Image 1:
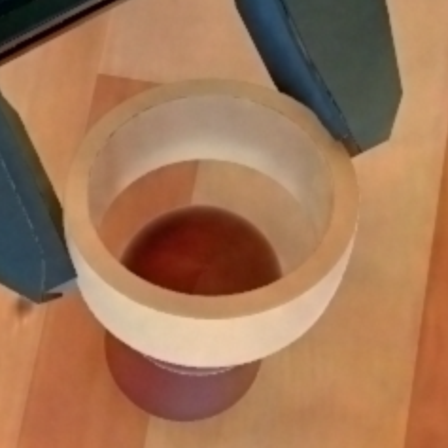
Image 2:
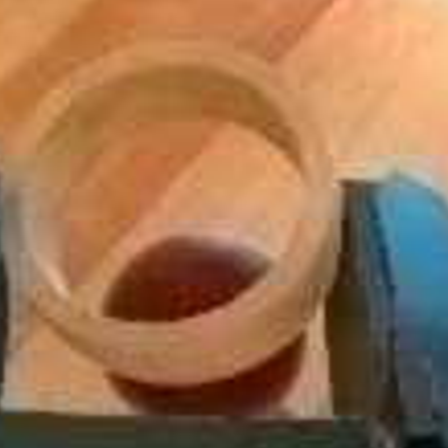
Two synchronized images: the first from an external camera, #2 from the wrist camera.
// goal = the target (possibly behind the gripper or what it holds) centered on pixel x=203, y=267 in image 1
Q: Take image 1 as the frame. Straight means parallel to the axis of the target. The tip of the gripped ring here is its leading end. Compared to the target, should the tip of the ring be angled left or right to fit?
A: Left.
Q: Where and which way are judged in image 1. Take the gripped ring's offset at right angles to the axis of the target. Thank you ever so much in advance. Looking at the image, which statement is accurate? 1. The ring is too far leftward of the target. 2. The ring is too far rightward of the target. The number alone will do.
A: 1
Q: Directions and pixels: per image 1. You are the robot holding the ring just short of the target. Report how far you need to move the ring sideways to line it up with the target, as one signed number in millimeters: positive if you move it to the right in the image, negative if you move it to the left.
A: +0.7 mm
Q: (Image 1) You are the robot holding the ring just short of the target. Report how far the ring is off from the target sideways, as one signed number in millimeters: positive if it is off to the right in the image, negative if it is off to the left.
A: -0.7 mm
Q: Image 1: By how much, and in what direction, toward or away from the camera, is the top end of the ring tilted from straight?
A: 15° away from the camera
